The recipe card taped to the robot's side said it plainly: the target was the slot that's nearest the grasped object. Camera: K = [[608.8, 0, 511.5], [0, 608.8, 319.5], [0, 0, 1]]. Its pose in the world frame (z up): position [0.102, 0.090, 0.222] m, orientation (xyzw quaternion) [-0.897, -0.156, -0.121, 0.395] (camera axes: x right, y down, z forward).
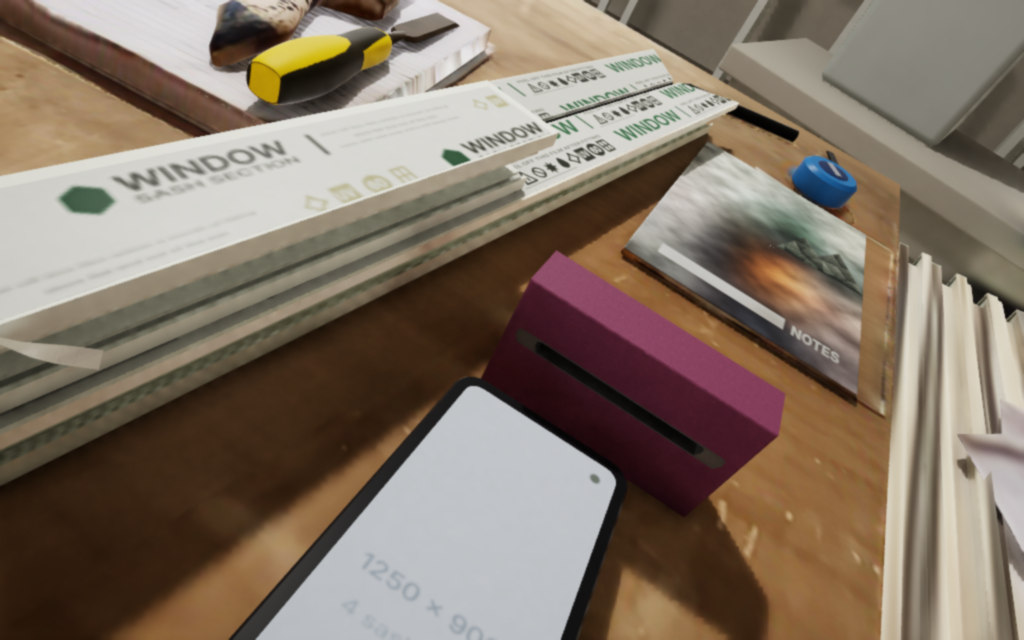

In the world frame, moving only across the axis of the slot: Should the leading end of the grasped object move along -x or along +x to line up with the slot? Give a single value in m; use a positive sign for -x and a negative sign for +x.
-0.0185

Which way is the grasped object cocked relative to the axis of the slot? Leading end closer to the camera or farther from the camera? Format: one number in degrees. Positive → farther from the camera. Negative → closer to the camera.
7.3

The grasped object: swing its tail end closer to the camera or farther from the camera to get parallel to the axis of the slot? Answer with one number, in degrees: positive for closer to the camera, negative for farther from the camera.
-7.3

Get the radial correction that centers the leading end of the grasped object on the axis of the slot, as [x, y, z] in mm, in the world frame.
[18.5, -5.4, 16.2]

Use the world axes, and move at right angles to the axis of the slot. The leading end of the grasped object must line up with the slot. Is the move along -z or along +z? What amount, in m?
0.0162 m +z

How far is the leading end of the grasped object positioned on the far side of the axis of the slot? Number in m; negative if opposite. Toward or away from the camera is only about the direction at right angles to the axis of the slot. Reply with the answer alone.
0.0147

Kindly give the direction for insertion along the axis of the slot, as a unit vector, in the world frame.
[0.28, 0.96, 0.00]

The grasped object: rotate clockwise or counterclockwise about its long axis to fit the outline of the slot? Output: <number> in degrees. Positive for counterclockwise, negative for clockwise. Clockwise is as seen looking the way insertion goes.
-0.4

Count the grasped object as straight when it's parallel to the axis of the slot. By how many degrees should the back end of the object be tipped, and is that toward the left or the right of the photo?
1.6°, toward the left.

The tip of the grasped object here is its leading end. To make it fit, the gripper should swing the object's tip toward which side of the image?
Right
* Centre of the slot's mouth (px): (616, 398)
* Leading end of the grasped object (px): (546, 424)
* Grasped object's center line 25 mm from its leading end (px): (525, 460)
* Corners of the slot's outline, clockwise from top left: (538, 340), (705, 448), (696, 457), (532, 350)
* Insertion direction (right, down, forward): [0.44, -0.51, 0.74]
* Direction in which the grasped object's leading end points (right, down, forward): [0.37, -0.43, 0.82]

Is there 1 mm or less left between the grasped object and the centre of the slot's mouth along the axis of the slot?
No
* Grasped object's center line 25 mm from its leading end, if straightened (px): (521, 464)
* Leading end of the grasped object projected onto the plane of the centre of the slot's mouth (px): (564, 395)
